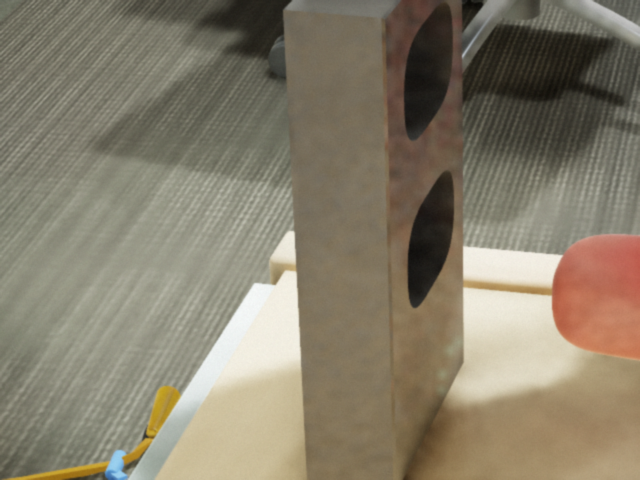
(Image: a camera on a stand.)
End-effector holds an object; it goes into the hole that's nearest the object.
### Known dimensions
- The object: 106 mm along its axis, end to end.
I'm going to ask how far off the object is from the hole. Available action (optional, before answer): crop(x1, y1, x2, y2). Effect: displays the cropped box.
crop(300, 140, 640, 480)
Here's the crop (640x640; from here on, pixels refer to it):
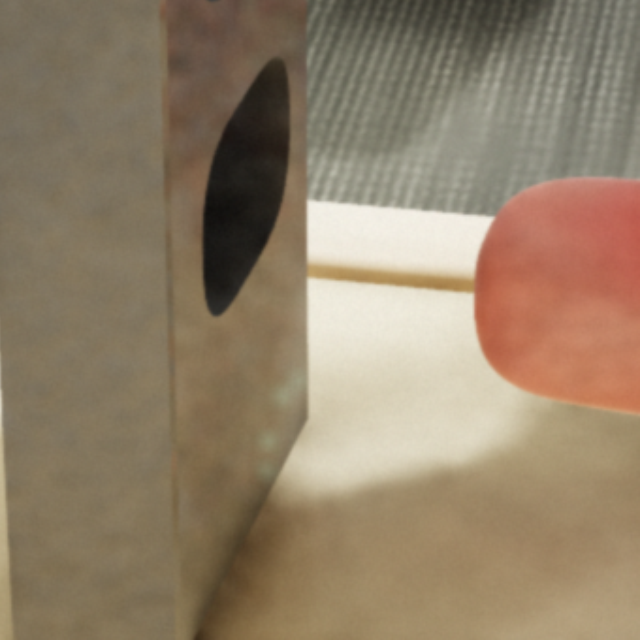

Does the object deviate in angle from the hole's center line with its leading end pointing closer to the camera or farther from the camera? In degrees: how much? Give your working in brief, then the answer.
Leading end at (478, 275)
10 mm back along its center line: (559, 285)
If it were straight, that would be at (559, 285)
The difference has a component of 0.1 px farther from the camera
At about 1.32 px/mm, that's 0.1 / 1.32 = 0.1 mm
Its back end leans asin(0.1 / 10) = 1° that way, so its leading end points closer to the camera
Answer: closer, 1 degree

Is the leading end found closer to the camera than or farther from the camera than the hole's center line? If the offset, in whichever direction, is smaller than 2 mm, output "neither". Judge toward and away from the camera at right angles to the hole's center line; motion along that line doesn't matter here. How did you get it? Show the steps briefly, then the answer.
Leading end at (478, 275), hole at (247, 184)
Gap along the axis ≈ 28.4 mm
Pushed straight in, it lands at (254, 247)
Its miss has a component of 13.6 px farther from the camera
Scale that way ≈ 1.98 px/mm
Offset = 13.6 / 1.98 = 6.9 mm
Answer: farther
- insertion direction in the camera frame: [-0.95, -0.11, 0.30]
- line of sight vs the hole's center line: 76 degrees
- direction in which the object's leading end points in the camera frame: [-0.95, -0.11, 0.30]
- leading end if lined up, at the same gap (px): (475, 211)
